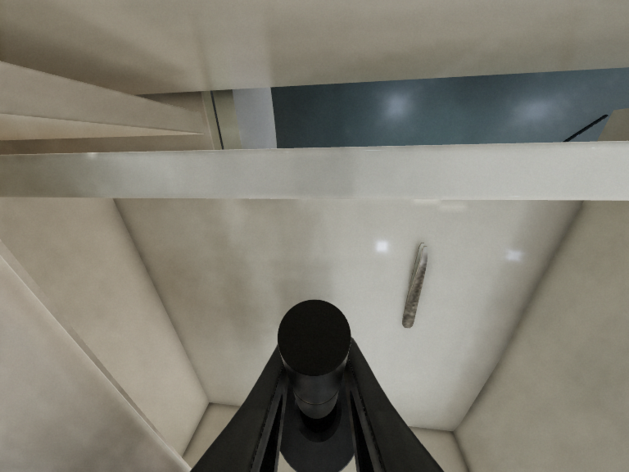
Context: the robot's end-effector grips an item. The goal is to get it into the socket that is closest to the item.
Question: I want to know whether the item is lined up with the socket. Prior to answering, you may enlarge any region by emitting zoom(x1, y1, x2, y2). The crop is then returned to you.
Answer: zoom(240, 310, 400, 470)
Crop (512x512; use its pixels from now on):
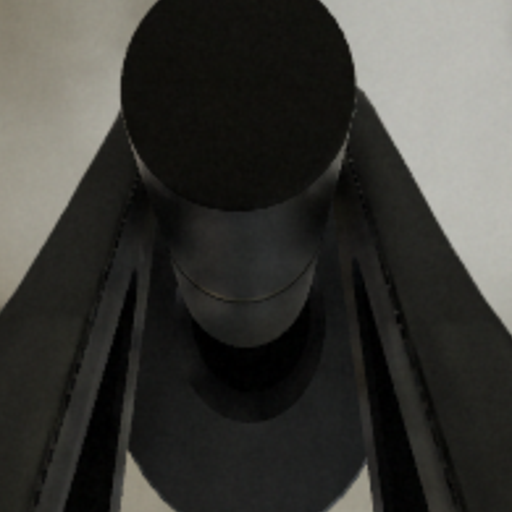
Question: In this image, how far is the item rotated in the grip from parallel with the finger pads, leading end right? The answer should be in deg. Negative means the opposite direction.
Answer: +0.1
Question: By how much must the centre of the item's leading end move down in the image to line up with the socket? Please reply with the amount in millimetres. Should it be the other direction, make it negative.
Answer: +8
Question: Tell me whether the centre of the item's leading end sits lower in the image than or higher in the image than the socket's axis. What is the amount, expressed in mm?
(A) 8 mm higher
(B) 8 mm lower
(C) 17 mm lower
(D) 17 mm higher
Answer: A
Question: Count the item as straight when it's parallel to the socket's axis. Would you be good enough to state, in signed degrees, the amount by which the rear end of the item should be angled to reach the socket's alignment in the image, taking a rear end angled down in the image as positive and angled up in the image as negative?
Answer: +9.9°
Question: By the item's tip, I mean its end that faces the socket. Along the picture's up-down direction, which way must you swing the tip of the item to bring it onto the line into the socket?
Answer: Upward
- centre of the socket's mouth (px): (249,312)
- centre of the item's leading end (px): (245,255)
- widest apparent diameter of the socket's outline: 205 px
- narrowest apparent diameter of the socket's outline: 152 px
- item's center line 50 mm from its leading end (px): (241,154)
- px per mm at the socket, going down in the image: 7.5
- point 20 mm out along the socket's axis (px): (248,316)
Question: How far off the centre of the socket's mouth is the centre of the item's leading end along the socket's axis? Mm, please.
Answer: Hard to tell when looking along the axis: roughly 0 to 13 mm. A side view would help.
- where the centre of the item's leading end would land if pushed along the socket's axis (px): (245,256)
